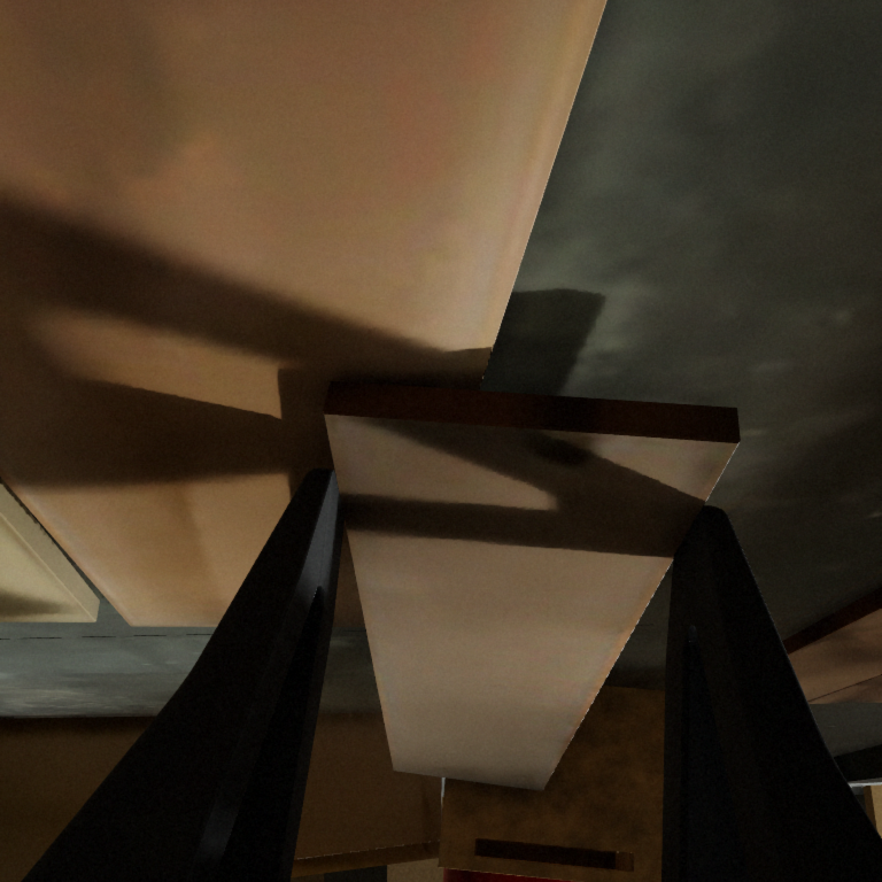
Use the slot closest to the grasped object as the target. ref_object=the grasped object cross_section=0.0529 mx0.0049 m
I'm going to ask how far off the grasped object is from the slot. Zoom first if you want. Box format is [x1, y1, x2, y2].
[200, 412, 670, 882]
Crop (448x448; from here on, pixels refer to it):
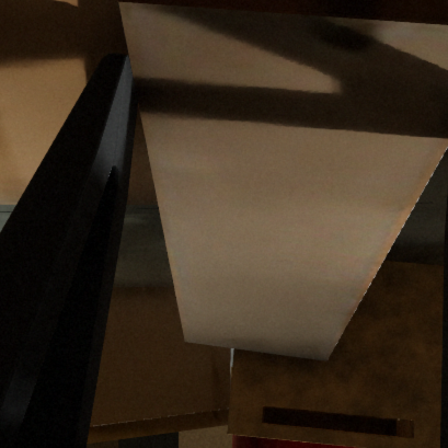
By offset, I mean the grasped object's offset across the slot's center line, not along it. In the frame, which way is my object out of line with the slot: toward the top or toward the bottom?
top
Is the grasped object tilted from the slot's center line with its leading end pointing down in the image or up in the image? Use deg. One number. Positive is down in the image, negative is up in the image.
6
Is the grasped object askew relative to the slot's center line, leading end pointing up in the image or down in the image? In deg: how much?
6° down
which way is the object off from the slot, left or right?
left
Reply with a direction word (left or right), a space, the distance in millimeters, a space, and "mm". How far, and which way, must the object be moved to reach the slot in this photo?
right 28.7 mm
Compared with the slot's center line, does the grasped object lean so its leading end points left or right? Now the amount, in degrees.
1° left
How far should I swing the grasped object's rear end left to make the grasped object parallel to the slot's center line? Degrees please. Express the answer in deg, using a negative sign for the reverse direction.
1
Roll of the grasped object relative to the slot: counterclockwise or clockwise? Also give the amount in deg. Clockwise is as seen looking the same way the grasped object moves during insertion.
2° clockwise
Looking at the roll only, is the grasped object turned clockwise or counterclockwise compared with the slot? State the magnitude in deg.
2° clockwise
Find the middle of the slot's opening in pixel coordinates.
(337, 422)
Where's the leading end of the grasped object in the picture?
(256, 344)
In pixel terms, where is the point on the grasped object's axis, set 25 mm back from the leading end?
(258, 330)
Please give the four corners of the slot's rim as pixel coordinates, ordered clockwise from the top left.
(262, 405), (413, 420), (414, 438), (261, 423)
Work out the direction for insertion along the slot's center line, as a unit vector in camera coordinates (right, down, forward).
[0.01, 0.46, 0.89]
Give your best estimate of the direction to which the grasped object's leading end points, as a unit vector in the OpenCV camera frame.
[0.00, 0.55, 0.84]
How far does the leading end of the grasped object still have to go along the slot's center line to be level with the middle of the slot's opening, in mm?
Can't tell exactly when looking along the axis: roughly 0 to 15 mm. A side view would settle it.
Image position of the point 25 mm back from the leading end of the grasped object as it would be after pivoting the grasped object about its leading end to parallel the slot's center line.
(257, 338)
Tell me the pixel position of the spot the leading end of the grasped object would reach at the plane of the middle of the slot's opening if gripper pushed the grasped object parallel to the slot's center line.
(256, 345)
